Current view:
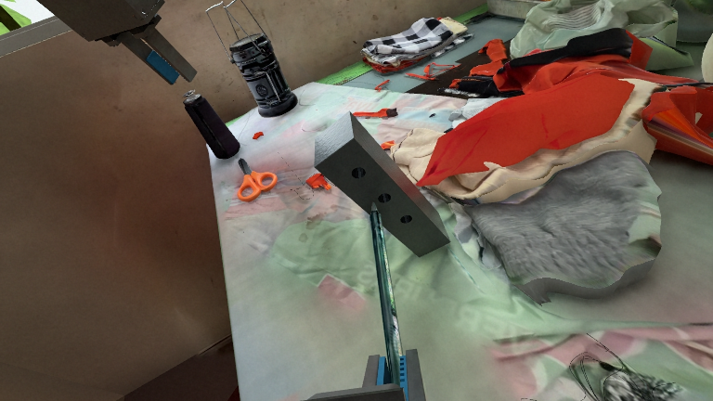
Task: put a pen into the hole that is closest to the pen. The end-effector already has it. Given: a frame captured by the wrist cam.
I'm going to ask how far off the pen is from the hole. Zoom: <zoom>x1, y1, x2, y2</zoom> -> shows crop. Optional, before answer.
<zoom>320, 170, 420, 270</zoom>
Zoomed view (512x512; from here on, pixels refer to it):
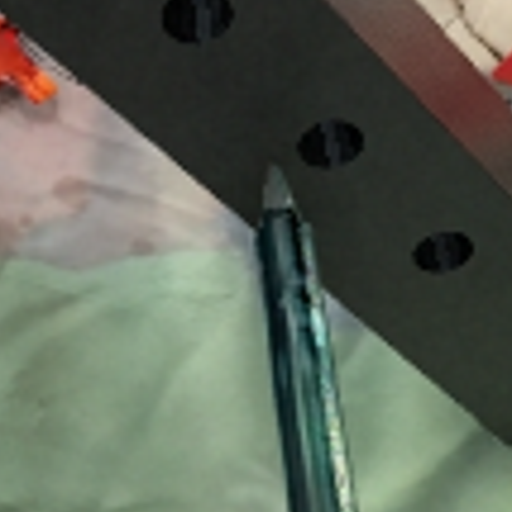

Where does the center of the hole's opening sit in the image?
(330, 144)

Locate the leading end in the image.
(272, 159)

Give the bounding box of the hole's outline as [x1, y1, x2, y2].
[298, 120, 363, 168]

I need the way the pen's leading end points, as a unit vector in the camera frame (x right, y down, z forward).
[-0.07, -0.76, 0.64]

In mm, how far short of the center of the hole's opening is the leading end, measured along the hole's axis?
0.1 mm

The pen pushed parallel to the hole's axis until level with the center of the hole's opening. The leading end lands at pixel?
(272, 158)

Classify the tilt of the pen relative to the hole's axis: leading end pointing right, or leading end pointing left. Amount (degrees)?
2° right

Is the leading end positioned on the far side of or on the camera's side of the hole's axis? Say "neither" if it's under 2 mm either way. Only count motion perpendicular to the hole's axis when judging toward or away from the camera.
neither

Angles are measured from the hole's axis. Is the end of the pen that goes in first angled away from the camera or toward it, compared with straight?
toward

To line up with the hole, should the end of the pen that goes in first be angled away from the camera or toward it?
away

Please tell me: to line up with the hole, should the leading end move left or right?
right

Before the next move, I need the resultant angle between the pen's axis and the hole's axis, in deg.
7
